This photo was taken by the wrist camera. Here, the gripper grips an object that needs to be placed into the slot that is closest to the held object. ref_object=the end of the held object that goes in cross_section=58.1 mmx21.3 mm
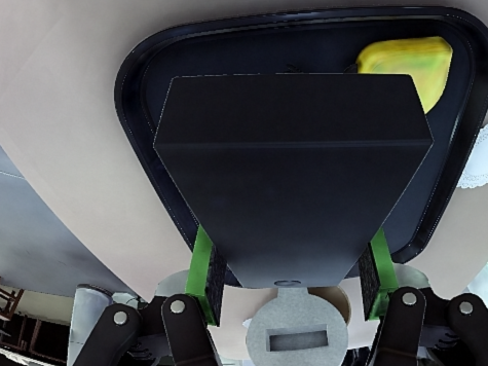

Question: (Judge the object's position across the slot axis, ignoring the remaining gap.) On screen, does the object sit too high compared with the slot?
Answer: Yes

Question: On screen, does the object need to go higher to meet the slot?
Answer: No

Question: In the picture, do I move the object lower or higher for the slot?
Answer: Move it lower in the picture.

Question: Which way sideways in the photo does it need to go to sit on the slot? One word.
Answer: left

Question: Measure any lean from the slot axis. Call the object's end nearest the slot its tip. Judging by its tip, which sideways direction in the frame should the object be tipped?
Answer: Right

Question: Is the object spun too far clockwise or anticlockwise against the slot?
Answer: clockwise

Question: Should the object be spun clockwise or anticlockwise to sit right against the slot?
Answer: anticlockwise

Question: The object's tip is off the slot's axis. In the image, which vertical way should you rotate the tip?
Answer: Down

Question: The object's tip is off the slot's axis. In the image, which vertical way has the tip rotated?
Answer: Up
